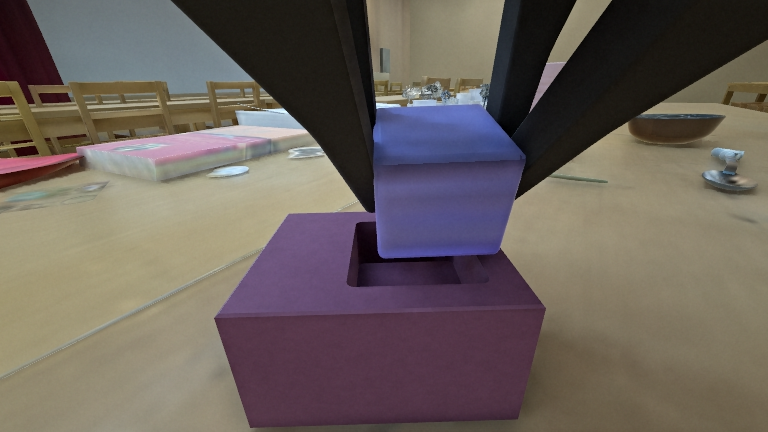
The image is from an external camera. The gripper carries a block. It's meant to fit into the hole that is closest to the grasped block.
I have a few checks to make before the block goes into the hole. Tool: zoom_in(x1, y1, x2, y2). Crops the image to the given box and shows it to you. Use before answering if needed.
zoom_in(240, 20, 540, 320)
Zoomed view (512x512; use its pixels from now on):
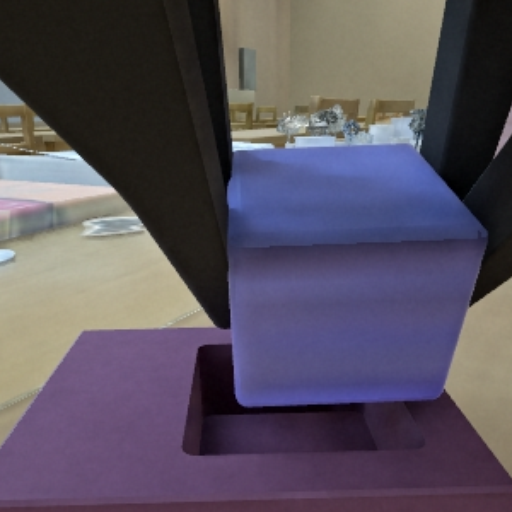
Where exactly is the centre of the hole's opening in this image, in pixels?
(292, 386)
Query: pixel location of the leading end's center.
(324, 339)
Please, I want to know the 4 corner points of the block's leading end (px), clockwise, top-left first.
(234, 291), (389, 285), (443, 404), (236, 412)
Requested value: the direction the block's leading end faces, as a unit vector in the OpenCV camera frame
[0.03, 0.78, 0.62]
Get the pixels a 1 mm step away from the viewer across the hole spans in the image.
3.2
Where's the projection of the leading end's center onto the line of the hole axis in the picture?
(292, 352)
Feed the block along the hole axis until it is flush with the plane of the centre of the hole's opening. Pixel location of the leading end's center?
(322, 373)
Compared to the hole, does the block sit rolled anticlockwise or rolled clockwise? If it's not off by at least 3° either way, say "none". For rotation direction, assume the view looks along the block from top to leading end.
none
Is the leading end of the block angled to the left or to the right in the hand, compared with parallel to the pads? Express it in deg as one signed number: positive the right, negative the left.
0
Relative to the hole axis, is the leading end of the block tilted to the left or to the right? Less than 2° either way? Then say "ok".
ok
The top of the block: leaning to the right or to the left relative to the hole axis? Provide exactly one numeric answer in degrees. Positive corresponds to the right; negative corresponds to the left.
1
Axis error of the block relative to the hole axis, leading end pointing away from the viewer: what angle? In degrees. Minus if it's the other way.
15
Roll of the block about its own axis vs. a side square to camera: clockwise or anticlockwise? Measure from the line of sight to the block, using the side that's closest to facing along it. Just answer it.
anticlockwise
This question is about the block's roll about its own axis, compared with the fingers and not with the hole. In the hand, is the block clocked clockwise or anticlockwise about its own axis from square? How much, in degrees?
anticlockwise, 1°
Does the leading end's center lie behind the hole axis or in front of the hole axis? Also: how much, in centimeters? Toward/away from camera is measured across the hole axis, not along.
behind, 0.5 cm
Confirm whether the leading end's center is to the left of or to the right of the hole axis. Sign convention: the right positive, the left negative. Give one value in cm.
0.5
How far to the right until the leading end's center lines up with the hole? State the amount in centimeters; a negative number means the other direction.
-0.5
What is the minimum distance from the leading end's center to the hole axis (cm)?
0.7 cm
